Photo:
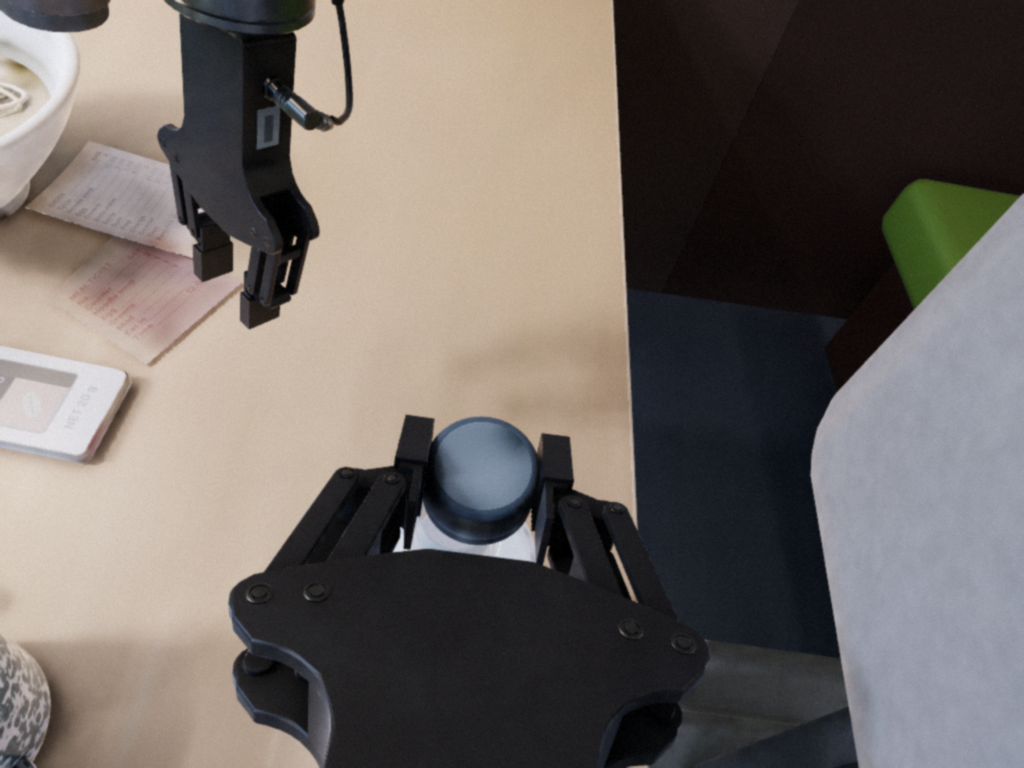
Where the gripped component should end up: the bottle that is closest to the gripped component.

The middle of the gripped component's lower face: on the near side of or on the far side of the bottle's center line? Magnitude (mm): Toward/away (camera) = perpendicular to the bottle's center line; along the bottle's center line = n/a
6.1 mm to the near side
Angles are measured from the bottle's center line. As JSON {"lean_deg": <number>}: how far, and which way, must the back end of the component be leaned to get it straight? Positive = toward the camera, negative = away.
{"lean_deg": -1.8}
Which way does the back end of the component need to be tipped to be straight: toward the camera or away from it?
The back end needs to be tipped away from the camera.
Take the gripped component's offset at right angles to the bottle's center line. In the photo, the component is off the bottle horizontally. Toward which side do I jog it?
The left side
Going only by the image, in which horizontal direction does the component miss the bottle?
Rightward
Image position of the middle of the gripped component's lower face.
(477, 492)
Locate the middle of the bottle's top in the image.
(456, 515)
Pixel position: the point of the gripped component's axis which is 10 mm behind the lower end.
(480, 477)
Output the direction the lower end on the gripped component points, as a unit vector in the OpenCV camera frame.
[-0.12, 0.54, 0.83]
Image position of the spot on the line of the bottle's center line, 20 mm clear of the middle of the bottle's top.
(463, 487)
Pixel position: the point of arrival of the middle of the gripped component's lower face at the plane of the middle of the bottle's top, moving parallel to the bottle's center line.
(466, 536)
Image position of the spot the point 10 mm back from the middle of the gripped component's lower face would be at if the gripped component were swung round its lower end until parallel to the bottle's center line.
(482, 476)
